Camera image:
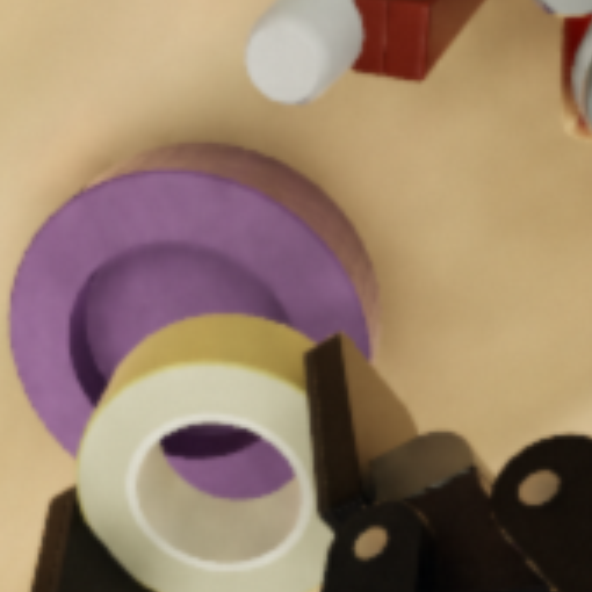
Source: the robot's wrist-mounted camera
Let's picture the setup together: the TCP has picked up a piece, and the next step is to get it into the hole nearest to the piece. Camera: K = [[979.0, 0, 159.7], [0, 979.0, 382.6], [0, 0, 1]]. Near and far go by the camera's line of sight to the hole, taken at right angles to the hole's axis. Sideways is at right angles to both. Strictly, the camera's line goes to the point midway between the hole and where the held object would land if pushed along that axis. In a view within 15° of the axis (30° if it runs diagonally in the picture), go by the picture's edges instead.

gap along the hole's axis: 42 mm
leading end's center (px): (232, 436)
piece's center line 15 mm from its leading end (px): (220, 484)
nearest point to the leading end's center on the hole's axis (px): (117, 453)
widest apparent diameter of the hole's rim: 239 px
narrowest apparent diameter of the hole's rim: 207 px
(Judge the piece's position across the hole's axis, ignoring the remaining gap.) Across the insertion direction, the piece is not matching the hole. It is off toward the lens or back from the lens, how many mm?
Toward the lens, 15 mm.
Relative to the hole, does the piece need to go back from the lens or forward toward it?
Back from the lens, 15 mm.
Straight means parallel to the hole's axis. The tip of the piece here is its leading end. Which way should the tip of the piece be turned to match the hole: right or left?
Right
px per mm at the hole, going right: 4.7
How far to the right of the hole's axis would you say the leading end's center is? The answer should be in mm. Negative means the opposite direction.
+16
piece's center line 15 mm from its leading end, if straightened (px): (211, 483)
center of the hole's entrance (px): (180, 355)
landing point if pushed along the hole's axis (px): (277, 337)
